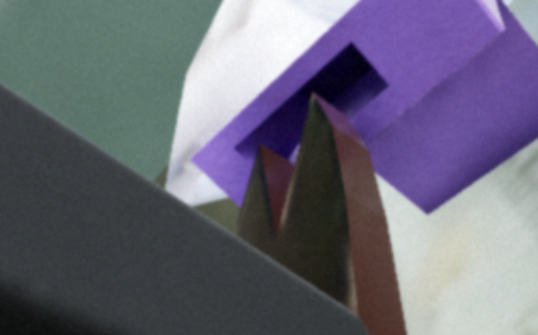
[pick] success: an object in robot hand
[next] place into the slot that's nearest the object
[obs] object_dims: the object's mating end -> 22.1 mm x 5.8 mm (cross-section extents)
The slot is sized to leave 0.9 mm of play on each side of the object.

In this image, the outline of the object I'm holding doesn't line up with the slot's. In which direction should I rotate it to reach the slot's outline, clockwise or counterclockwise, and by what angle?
Clockwise, 2.5°.

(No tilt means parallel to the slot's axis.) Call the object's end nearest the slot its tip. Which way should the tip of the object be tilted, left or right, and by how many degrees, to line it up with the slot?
Right, 10.7 degrees

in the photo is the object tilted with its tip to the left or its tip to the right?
left

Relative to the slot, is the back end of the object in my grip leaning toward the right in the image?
Yes

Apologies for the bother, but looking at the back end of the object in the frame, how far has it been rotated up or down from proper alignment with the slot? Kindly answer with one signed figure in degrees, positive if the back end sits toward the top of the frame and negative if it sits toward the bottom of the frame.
-19.2°
